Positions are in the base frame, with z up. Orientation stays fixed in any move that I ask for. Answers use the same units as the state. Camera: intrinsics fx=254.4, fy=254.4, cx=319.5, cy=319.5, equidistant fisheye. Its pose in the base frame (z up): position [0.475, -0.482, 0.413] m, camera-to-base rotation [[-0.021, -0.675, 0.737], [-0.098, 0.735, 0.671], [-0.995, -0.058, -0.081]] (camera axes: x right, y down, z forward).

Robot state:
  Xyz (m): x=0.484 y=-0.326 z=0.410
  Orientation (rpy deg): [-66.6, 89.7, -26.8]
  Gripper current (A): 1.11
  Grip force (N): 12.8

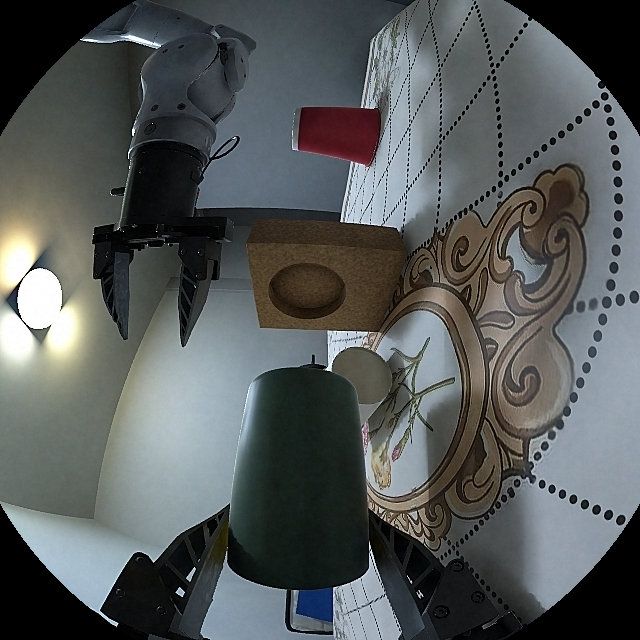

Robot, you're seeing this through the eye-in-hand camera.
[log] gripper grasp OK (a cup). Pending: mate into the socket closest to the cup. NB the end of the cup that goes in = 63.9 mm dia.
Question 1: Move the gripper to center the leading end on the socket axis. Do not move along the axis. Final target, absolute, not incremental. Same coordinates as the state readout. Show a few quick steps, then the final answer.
Now at x=0.484 y=-0.326 z=0.410
Move by x=0.001 y=0.010 z=-0.001
x: 0.484 + 0.001 = 0.485
y: -0.326 + 0.010 = -0.316
z: 0.410 - 0.001 = 0.409
Answer: x=0.485 y=-0.316 z=0.409
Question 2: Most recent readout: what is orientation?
[-66.6, 89.7, -26.8]
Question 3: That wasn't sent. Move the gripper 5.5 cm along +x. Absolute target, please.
x=0.539 y=-0.326 z=0.410
